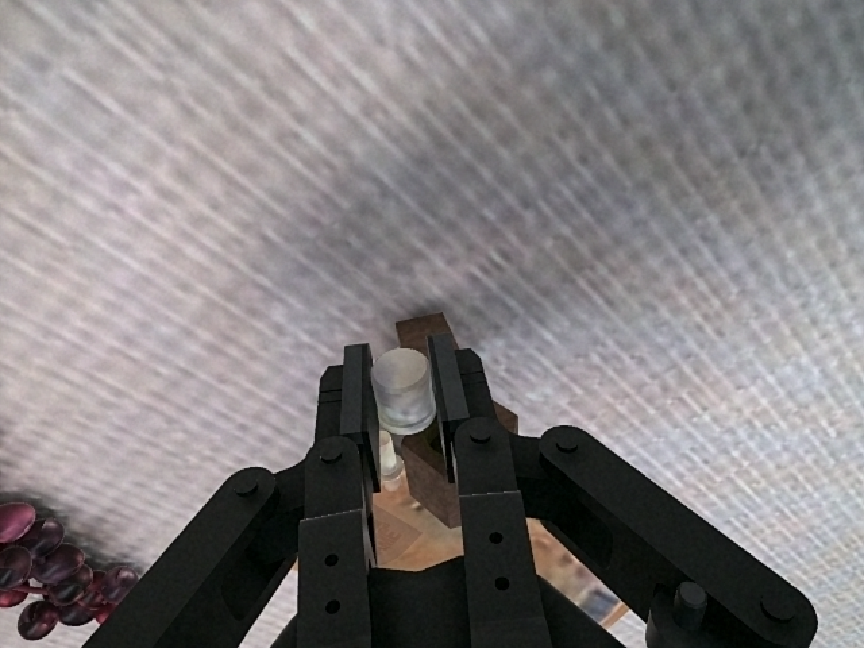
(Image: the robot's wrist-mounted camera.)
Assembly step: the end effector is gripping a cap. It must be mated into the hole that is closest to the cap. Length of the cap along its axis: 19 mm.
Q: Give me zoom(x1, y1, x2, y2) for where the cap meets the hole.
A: zoom(270, 280, 580, 590)
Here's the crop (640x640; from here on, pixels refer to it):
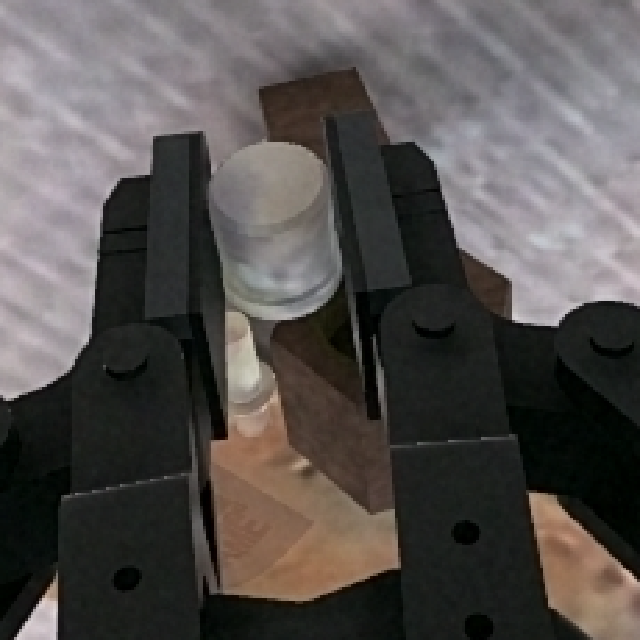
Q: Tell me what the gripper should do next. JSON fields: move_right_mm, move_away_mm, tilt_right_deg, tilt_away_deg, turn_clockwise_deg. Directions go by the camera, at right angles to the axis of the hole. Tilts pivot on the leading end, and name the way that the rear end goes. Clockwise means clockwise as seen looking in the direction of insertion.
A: {"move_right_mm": 14.8, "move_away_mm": 0.6, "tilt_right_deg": -1, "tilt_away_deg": 5, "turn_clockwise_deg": 0}
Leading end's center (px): [282, 271]
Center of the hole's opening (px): [391, 308]
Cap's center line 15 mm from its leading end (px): [270, 199]
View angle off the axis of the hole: 43°
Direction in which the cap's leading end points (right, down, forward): [0.08, 0.73, 0.68]
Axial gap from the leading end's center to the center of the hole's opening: 11 mm
